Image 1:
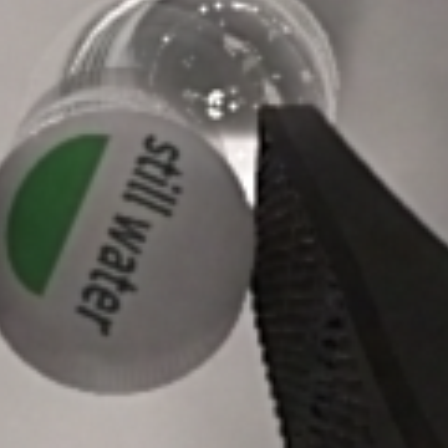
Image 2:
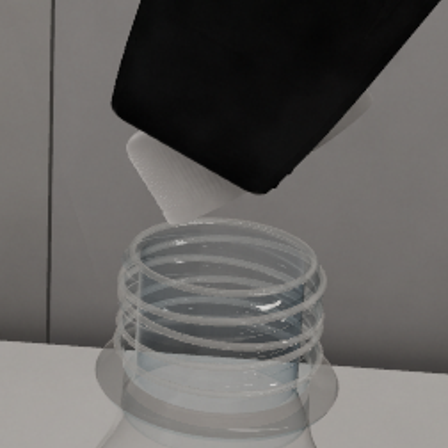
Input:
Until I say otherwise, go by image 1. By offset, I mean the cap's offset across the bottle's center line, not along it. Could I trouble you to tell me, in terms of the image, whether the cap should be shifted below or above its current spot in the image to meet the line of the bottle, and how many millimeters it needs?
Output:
Above, 5.3 mm

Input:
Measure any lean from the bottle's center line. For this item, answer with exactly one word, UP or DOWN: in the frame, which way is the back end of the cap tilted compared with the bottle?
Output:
UP

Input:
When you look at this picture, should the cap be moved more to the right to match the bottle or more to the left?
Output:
left

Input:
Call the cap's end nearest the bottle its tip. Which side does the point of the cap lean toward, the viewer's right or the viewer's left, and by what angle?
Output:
The viewer's left, 9°

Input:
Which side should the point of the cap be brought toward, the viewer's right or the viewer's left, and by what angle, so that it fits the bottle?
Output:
The viewer's right, 9°

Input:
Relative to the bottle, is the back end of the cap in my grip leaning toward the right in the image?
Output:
Yes
